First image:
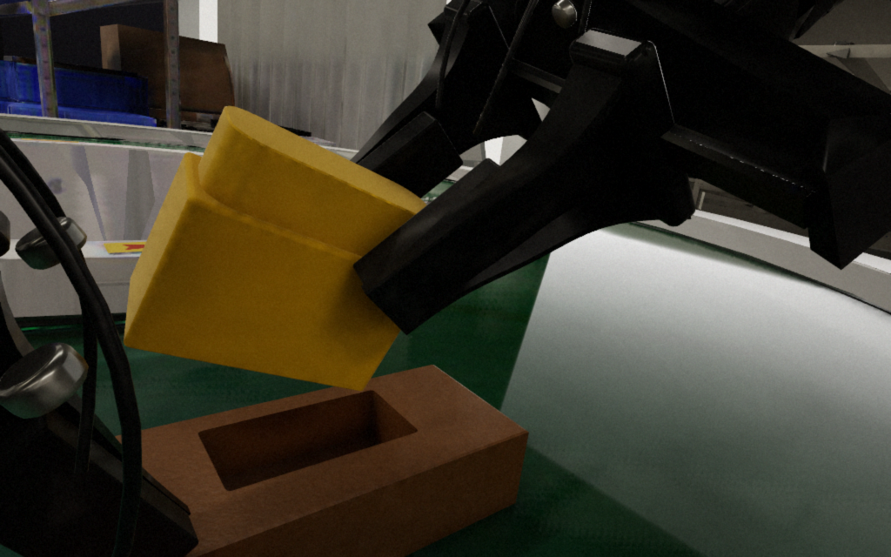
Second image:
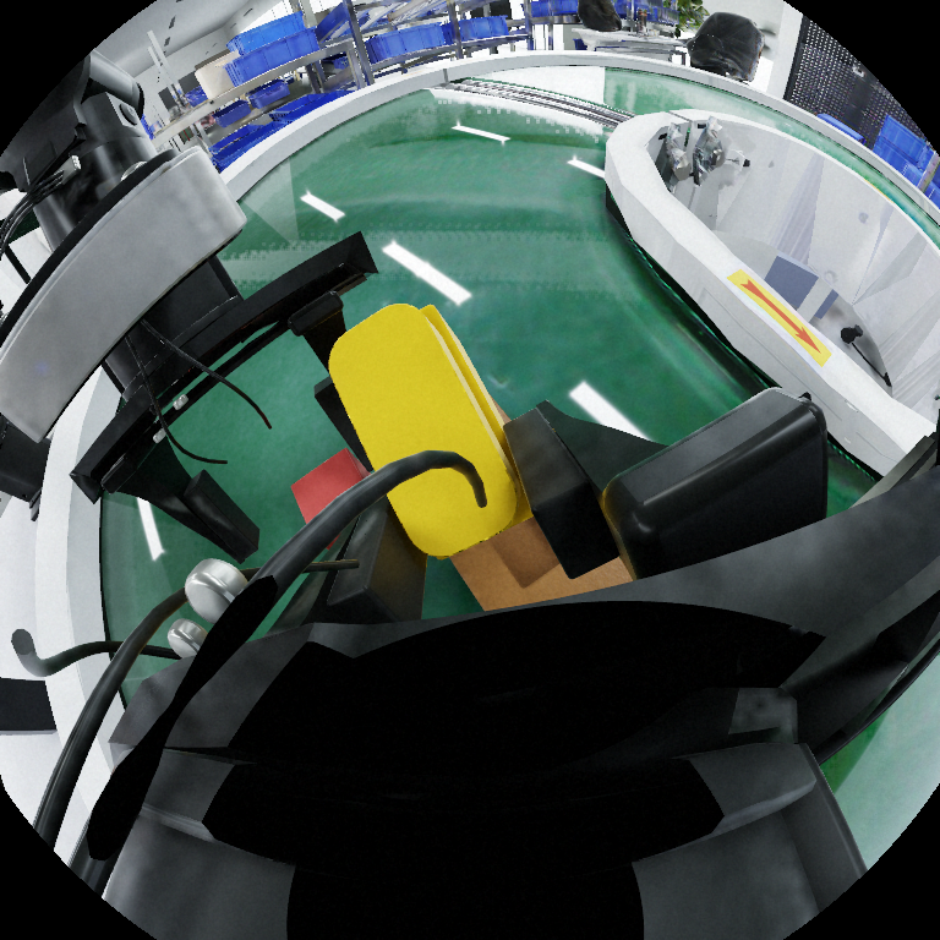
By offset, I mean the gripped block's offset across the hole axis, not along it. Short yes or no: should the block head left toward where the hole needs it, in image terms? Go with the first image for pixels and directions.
No
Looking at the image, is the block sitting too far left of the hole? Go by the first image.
Yes
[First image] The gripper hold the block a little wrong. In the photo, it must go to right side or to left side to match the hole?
Right side
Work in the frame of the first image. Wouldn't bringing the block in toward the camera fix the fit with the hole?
No
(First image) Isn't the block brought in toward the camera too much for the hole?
Yes
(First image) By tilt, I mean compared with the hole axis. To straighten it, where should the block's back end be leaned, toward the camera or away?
It should be leaned away from the camera.
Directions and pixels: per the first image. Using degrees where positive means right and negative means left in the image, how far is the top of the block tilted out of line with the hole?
22.9°
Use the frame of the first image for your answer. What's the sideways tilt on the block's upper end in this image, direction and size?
Right, 22.9°
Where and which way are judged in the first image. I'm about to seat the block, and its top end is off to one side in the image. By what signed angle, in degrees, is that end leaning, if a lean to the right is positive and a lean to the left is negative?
22.9°
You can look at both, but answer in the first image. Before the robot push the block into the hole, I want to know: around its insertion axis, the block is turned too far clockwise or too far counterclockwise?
Too far clockwise
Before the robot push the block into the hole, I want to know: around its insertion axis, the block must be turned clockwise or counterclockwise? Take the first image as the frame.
Counterclockwise
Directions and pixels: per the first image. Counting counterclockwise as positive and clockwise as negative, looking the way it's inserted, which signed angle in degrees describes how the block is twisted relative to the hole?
-8.9°
